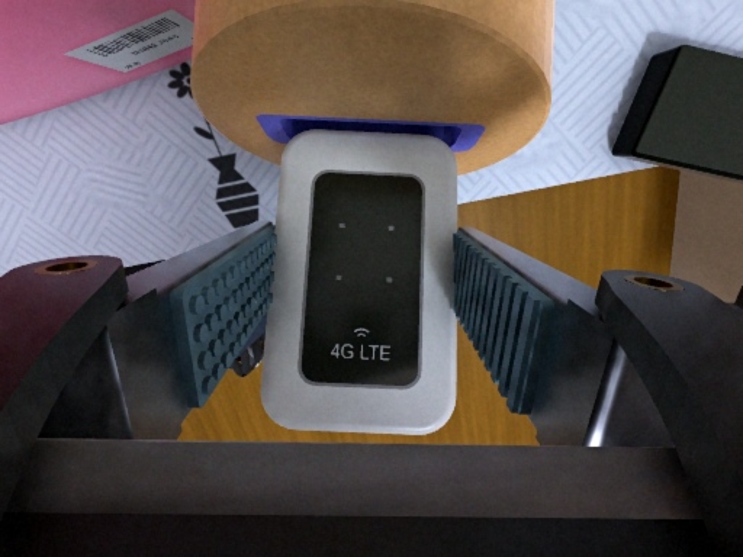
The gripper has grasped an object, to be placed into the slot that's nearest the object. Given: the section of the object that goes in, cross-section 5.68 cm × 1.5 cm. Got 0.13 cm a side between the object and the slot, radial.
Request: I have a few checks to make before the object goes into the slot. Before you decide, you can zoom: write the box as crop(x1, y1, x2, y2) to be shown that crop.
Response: crop(80, 80, 530, 530)
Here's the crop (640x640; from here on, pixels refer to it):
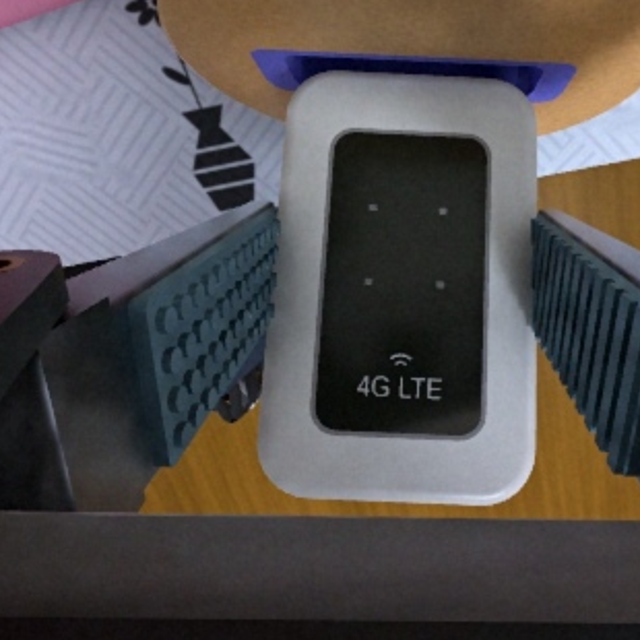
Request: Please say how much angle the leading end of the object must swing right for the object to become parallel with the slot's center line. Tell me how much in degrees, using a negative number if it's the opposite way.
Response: 0
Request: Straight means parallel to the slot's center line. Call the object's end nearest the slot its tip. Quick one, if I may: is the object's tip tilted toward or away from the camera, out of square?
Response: Away
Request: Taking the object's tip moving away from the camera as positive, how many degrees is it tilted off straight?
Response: 7°
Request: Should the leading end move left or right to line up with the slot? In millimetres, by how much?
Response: 0.2 mm left
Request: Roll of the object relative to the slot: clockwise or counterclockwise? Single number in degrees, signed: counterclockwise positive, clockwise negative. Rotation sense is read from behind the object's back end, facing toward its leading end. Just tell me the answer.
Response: -1
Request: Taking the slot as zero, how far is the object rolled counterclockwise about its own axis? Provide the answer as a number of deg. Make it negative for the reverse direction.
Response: -1
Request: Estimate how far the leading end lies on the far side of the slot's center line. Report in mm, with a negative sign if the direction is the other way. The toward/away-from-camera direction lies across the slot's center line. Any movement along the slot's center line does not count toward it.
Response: -0.3
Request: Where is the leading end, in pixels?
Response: (414, 87)
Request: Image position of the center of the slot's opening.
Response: (413, 78)
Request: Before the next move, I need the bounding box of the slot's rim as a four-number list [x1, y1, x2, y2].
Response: [286, 55, 539, 98]
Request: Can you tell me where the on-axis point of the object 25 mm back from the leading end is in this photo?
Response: (409, 187)
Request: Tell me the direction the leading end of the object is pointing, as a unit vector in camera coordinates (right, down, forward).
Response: [0.04, -0.99, 0.16]
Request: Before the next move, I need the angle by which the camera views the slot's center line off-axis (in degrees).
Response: 66
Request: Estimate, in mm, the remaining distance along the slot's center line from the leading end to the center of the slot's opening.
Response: 2.2 mm
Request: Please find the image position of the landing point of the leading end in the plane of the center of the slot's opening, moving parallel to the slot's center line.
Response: (414, 78)
